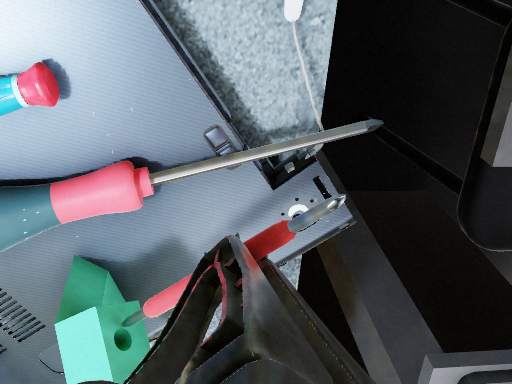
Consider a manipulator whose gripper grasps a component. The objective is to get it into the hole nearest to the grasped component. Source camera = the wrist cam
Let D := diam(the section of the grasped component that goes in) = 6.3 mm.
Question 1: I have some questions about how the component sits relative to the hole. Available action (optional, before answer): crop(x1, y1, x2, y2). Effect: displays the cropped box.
crop(90, 270, 200, 380)
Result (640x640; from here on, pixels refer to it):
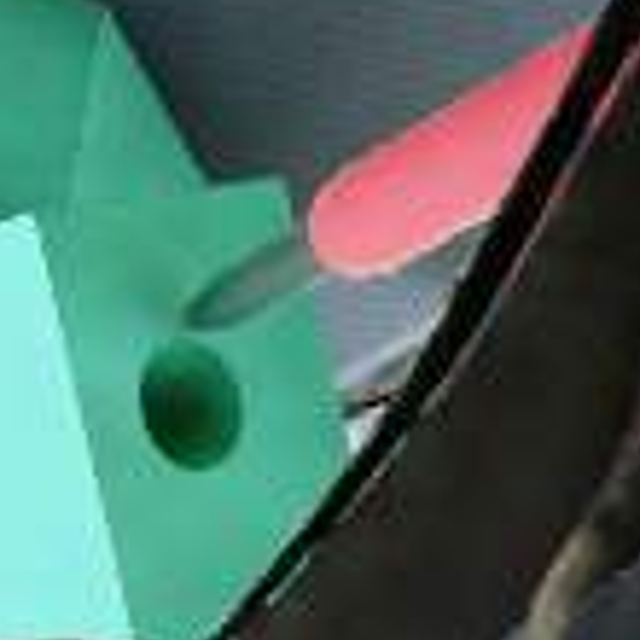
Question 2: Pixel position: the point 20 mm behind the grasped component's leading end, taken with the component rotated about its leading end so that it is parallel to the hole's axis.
(426, 225)
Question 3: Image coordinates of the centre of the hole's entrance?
(191, 404)
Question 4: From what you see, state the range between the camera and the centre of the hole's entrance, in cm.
20.5 cm
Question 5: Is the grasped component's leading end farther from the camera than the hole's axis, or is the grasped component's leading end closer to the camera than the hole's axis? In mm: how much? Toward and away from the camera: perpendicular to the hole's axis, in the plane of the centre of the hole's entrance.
1.5 mm farther
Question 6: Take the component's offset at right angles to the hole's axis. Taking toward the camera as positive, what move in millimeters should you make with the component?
1.5 mm
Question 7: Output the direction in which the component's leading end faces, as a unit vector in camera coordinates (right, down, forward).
[-0.69, 0.46, 0.56]
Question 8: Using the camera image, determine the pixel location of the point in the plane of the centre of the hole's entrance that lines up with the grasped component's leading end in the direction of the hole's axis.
(183, 324)
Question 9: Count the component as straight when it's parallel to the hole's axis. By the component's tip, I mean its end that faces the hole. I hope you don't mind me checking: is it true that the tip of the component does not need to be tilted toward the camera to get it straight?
No
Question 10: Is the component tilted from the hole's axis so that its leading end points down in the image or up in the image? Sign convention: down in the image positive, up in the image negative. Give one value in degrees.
5
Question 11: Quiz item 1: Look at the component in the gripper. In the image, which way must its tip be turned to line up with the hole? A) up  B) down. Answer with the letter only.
A
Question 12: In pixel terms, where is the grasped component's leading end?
(195, 319)
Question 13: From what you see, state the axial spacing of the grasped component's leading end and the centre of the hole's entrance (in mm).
1.1
